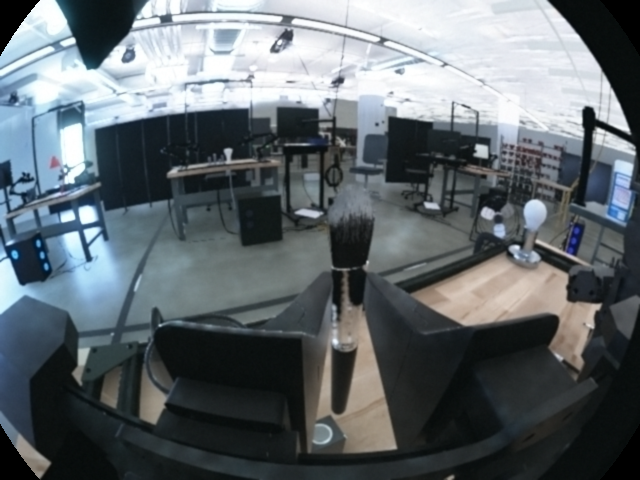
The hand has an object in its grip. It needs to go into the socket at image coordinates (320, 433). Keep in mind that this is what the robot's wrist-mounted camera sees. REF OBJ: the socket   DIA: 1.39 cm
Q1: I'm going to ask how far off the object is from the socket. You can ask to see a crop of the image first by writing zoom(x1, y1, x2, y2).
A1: zoom(300, 360, 400, 460)
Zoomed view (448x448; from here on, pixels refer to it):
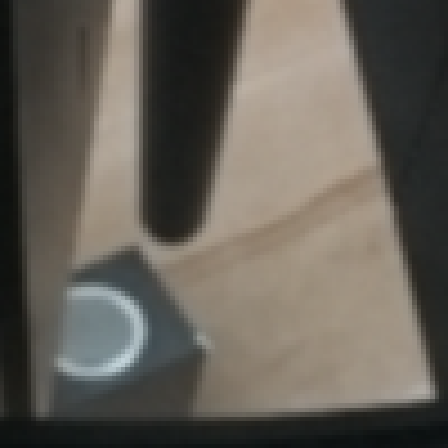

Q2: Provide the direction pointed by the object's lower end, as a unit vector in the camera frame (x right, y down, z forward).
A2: [0.00, 0.92, 0.39]

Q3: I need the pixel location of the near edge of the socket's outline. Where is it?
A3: x=85, y=368

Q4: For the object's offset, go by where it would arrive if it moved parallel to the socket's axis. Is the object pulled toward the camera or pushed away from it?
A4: pushed

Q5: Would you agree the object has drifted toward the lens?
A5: No

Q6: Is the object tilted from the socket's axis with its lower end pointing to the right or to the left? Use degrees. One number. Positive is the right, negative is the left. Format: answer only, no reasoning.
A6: 1

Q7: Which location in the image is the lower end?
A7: x=171, y=229

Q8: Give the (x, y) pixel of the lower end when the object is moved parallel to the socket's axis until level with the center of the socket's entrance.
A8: x=166, y=264

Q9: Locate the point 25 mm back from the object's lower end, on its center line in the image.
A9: x=180, y=149
